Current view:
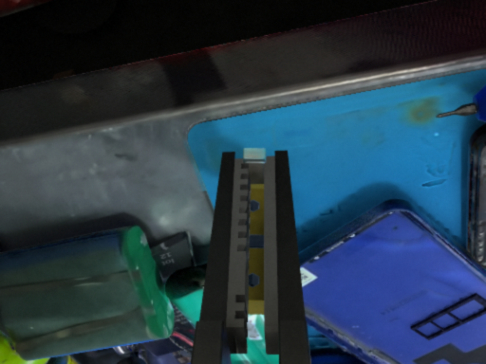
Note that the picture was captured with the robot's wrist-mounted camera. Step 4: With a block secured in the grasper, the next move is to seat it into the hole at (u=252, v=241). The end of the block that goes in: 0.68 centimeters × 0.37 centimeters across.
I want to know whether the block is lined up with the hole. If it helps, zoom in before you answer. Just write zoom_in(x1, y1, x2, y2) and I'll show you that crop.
zoom_in(160, 110, 320, 270)
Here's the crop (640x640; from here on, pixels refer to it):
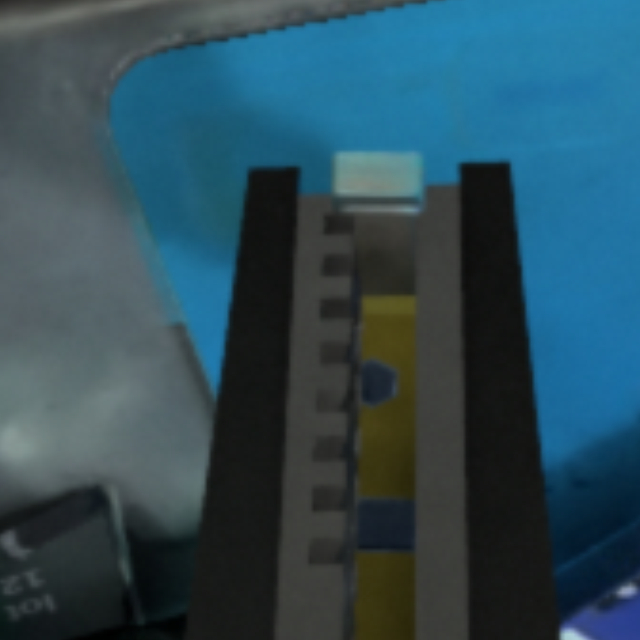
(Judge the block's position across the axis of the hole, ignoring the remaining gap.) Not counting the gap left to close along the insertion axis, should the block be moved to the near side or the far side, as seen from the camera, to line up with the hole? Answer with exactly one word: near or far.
near
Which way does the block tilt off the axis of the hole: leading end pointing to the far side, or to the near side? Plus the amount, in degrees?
0.1° to the near side
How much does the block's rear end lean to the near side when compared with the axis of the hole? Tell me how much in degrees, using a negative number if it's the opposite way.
-0.1
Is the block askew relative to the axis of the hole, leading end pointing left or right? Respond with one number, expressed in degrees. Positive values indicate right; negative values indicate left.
+0.8
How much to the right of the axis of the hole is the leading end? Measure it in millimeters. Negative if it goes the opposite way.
0.0
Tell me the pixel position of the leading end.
[384, 279]
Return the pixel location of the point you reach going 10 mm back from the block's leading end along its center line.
[387, 196]
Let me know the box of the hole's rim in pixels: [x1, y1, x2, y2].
[322, 499, 418, 550]
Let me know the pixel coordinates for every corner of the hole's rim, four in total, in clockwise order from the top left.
[323, 499], [417, 501], [418, 550], [322, 548]
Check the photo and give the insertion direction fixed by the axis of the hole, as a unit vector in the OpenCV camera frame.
[-0.01, 0.57, 0.82]
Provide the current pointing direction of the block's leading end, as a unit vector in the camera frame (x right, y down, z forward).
[0.00, 0.57, 0.82]
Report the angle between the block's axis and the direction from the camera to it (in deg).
35.2
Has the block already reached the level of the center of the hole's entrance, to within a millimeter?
No
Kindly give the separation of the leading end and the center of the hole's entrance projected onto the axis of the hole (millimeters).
21.9
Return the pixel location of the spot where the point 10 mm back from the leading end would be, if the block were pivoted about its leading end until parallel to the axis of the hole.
[389, 196]
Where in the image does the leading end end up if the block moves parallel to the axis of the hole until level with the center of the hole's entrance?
[376, 433]
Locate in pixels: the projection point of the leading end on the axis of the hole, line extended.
[379, 375]
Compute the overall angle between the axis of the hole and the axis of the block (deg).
0.8
